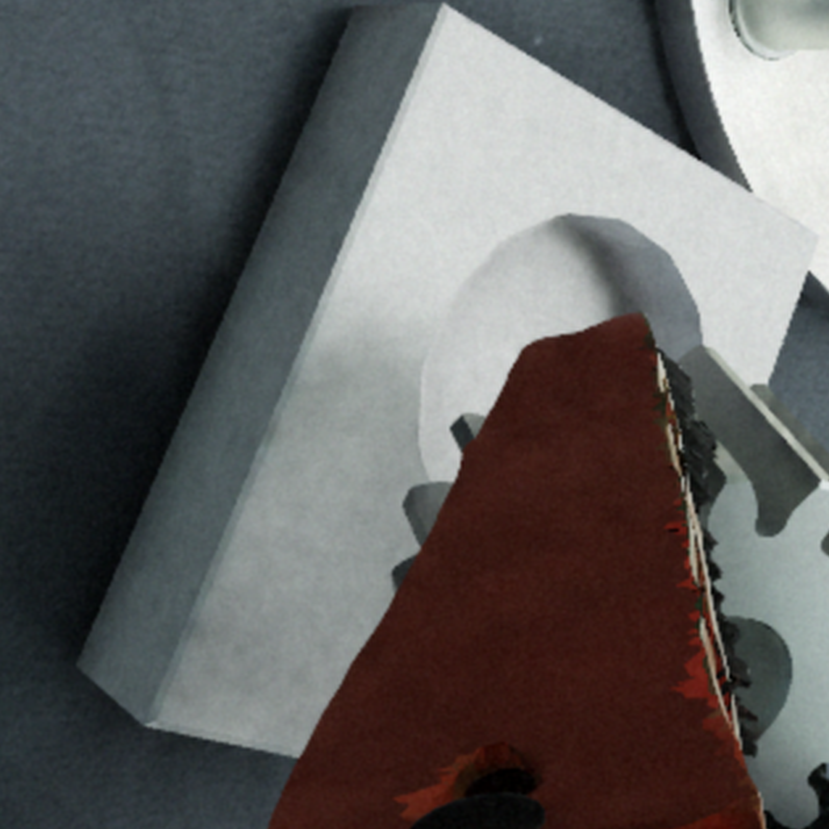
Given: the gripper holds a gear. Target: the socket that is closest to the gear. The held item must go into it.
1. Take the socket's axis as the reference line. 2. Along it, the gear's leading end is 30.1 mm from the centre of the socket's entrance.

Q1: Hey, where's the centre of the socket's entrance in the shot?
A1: (572, 392)

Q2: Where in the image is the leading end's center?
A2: (603, 529)

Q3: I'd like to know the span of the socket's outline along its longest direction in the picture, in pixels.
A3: 362 px

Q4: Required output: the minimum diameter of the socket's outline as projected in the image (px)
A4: 279 px

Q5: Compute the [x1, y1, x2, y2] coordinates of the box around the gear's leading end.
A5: [392, 334, 797, 706]

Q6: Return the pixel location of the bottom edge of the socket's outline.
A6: (512, 567)

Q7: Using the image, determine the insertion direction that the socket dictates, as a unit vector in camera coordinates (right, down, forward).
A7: [-0.63, -0.10, 0.77]

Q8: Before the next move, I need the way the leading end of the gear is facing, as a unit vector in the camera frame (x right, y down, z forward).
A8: [-0.35, -0.39, 0.85]

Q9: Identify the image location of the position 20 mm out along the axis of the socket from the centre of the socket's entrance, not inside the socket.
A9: (682, 425)

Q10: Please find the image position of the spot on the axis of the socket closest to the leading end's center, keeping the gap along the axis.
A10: (746, 444)

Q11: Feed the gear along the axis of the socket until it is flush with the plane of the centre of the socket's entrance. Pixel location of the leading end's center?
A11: (437, 463)

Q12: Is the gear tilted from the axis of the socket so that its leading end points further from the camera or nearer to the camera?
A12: Further

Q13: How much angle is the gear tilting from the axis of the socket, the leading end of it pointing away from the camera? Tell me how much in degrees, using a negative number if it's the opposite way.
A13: 10

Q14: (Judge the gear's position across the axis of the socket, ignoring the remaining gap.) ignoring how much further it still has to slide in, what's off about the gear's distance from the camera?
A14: it's too close

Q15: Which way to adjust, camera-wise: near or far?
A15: Far.

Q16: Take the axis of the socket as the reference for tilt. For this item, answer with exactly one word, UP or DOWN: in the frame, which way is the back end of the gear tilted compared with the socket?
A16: DOWN

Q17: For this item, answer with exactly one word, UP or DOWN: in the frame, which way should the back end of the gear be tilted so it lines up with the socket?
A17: UP
